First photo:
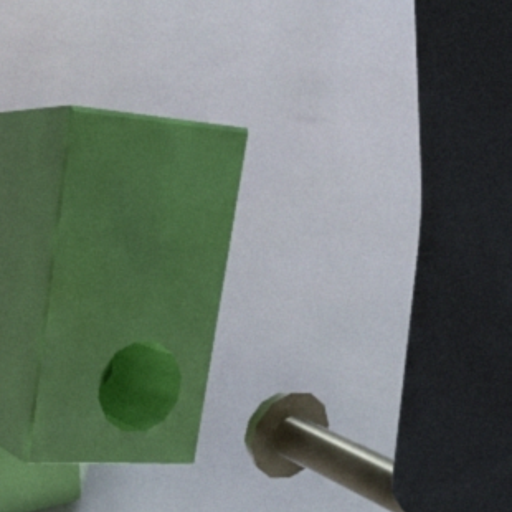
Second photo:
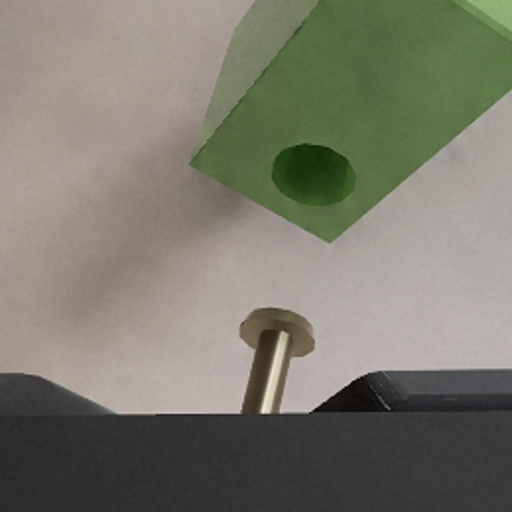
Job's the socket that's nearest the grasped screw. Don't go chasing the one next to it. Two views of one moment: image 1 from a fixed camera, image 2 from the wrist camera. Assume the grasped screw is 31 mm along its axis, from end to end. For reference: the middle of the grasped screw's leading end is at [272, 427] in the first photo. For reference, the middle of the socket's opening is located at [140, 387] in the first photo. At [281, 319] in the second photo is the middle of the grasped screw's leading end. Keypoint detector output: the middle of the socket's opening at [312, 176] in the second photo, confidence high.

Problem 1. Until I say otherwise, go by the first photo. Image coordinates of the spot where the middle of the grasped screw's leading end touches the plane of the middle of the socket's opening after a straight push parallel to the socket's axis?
[137, 376]
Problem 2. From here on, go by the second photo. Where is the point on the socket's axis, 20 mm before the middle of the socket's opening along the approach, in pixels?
[290, 276]
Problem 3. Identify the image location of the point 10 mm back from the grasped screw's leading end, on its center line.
[266, 385]
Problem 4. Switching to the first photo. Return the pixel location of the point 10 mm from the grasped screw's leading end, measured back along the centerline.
[336, 458]
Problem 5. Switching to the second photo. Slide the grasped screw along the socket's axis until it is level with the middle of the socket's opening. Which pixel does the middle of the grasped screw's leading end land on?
[314, 168]
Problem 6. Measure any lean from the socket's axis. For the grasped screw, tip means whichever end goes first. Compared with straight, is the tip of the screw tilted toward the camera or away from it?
The tip is tilted 5° toward the camera.
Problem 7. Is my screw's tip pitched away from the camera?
No.
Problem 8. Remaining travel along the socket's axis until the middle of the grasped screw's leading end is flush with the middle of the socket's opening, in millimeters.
28.7 mm
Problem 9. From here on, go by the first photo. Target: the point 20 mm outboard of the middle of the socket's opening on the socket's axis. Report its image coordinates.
[228, 421]
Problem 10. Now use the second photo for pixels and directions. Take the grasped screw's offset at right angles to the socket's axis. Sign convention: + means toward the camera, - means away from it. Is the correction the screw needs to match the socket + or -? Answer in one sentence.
The correction is -.
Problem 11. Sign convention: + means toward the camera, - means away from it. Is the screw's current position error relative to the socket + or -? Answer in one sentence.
The error is +.
